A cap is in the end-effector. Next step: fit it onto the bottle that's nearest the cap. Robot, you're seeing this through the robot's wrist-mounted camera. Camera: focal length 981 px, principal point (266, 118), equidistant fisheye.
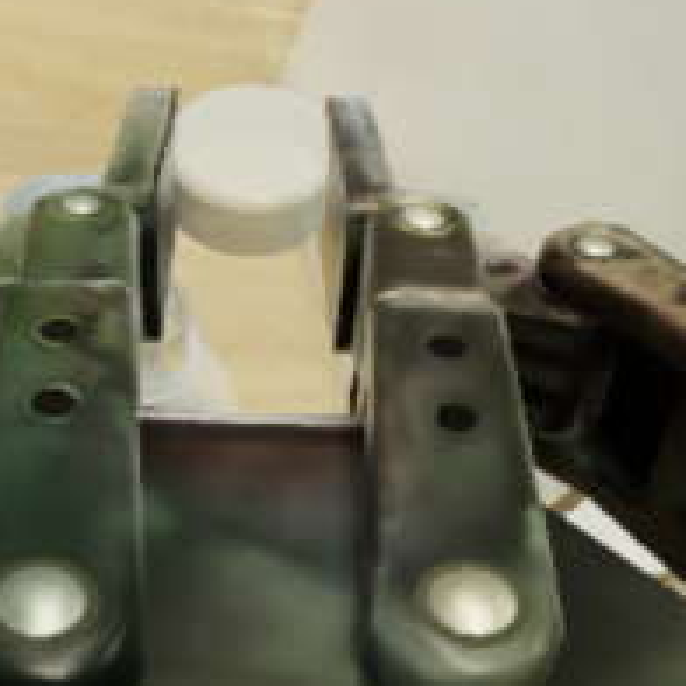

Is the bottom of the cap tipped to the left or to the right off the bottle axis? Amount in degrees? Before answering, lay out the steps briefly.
Bottom at (249, 191)
10 mm back along its center line: (252, 145)
If it were straight, that would be at (269, 145)
The difference has a component of 16.5 px to the left
At about 6.91 px/mm, that's 16.5 / 6.91 = 2.4 mm
Its tail end leans asin(2.4 / 10) = 14° that way, so its bottom points to the right
Answer: 14 degrees right

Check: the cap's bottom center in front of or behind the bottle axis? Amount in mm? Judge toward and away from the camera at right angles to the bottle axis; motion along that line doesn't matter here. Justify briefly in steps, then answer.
Bottom at (249, 191), bottle at (140, 299)
Gap along the axis ≈ 35.6 mm
Pushed straight on, it lands at (191, 324)
Its miss has a component of 4.1 px toward the viewer
Scale that way ≈ 4.39 px/mm
Offset = 4.1 / 4.39 = 0.9 mm
Answer: 0.9 mm in front

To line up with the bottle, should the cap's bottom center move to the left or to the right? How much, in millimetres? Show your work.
Bottom at (249, 191), bottle at (140, 299)
Gap along the axis ≈ 35.6 mm
Pushed straight on, it lands at (191, 324)
Its miss has a component of 56.6 px to the right
Scale that way ≈ 5.63 px/mm
Offset = 56.6 / 5.63 = 10.1 mm
Answer: 10.1 mm left

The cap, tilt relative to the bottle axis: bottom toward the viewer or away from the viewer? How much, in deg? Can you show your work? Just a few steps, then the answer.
Bottom at (249, 191)
10 mm back along its center line: (252, 145)
If it were straight, that would be at (269, 145)
The difference has a component of 4.9 px toward the viewer
At about 4.51 px/mm, that's 4.9 / 4.51 = 1.1 mm
Its tail end leans asin(1.1 / 10) = 6° that way, so its bottom points away from the viewer
Answer: 6 degrees away
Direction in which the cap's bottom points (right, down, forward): [-0.05, 0.71, 0.70]
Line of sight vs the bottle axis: 38 degrees
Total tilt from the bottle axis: 15 degrees
